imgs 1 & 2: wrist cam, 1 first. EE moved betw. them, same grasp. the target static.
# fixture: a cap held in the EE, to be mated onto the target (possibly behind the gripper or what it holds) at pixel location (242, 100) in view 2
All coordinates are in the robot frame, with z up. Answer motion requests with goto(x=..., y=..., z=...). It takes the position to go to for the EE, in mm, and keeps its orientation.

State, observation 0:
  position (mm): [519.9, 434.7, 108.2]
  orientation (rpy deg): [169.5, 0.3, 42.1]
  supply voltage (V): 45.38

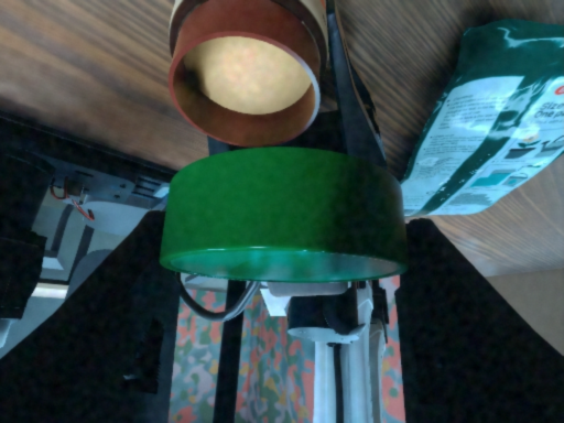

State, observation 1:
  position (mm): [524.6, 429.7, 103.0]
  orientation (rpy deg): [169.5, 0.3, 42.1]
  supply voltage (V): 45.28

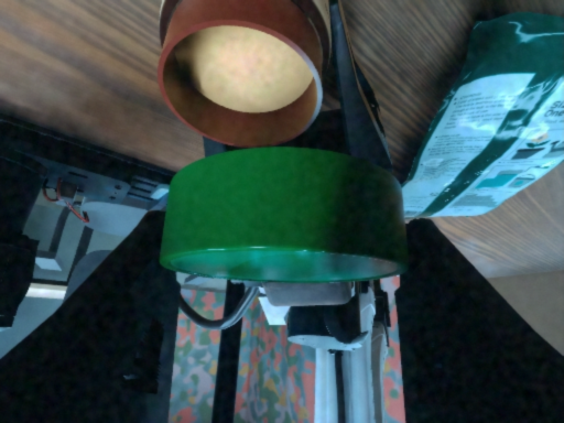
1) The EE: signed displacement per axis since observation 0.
[4.7, -5.0, -5.2]
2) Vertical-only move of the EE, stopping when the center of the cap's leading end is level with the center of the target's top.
goto(x=524.6, y=429.7, z=60.4)
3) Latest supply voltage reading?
45.28 V
